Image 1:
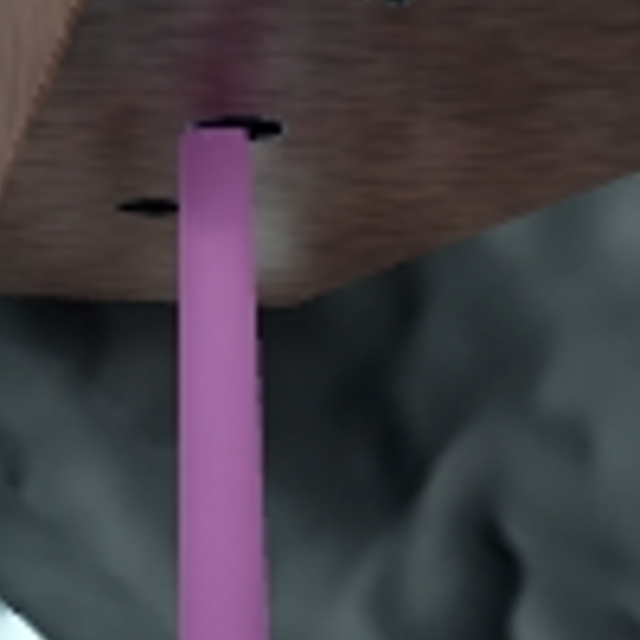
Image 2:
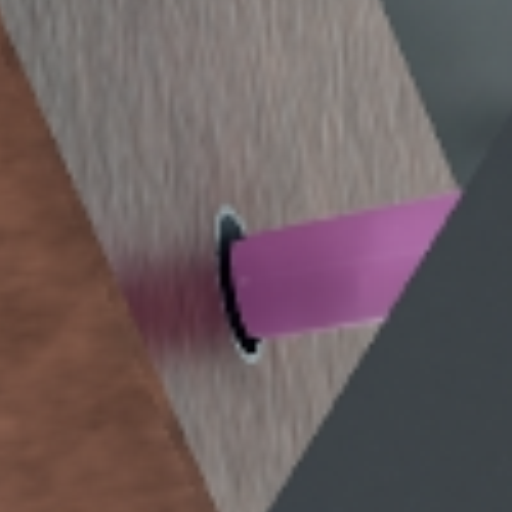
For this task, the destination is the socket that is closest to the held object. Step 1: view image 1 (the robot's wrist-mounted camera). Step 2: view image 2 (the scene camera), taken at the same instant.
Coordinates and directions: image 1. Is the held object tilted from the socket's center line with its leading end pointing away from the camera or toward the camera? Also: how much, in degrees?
Toward, 4.2°

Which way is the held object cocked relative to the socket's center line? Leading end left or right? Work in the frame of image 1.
Left

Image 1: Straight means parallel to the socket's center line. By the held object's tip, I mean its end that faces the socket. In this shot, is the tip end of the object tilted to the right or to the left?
It's tilted to the left.

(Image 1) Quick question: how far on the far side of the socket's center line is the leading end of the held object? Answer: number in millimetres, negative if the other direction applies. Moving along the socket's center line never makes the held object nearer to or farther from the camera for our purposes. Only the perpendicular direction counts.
-2

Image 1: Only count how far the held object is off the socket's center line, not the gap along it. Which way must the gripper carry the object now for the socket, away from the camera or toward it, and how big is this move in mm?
Away from the camera, 2 mm.
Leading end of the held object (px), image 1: (214, 133)
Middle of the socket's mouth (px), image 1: (236, 129)
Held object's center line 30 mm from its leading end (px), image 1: (221, 523)
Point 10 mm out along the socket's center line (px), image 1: (231, 259)
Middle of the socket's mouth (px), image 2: (239, 284)
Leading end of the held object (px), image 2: (242, 289)
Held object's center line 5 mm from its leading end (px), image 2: (339, 272)
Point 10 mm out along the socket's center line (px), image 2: (429, 251)
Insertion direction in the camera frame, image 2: [-0.95, 0.17, 0.27]
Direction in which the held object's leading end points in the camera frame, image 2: [-0.97, 0.18, 0.18]
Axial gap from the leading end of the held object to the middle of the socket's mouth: 1 mm
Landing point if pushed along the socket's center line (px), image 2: (226, 292)
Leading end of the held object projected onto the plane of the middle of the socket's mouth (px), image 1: (214, 122)
